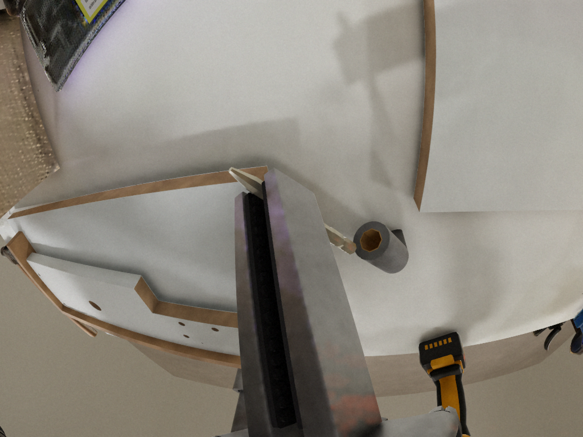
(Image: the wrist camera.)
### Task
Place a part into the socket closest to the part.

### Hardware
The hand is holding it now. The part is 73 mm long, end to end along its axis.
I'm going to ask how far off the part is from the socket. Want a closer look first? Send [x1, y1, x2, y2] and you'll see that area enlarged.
[320, 180, 420, 280]
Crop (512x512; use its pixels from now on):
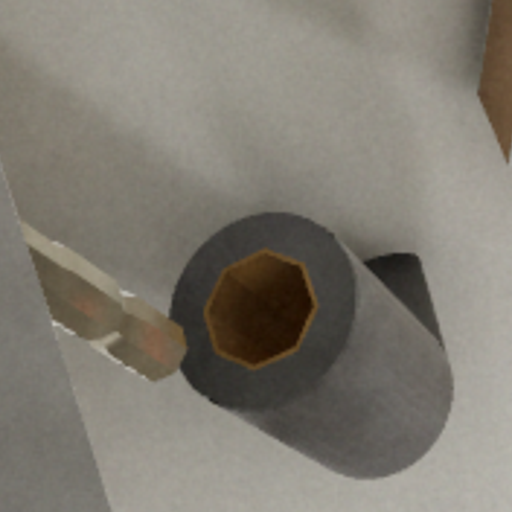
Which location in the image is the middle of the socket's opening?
(259, 308)
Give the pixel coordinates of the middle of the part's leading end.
(158, 350)
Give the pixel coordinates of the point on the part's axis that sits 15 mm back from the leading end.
(73, 294)
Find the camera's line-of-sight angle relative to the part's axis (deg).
37 deg
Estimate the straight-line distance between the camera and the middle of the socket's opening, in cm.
14.1 cm
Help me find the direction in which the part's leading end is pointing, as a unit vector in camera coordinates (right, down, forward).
[0.67, 0.41, 0.62]
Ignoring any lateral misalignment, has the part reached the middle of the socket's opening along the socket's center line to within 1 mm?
no
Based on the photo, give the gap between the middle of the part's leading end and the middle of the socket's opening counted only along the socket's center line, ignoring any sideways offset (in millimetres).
13 mm
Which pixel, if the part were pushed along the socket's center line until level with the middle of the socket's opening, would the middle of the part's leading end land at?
(215, 384)
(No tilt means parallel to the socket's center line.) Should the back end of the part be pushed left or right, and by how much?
Right, 3°
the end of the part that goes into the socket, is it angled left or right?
right
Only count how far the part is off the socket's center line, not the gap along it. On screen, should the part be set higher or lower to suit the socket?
higher
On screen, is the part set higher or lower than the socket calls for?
lower
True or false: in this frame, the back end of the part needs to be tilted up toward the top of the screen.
False
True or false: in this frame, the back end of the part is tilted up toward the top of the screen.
True
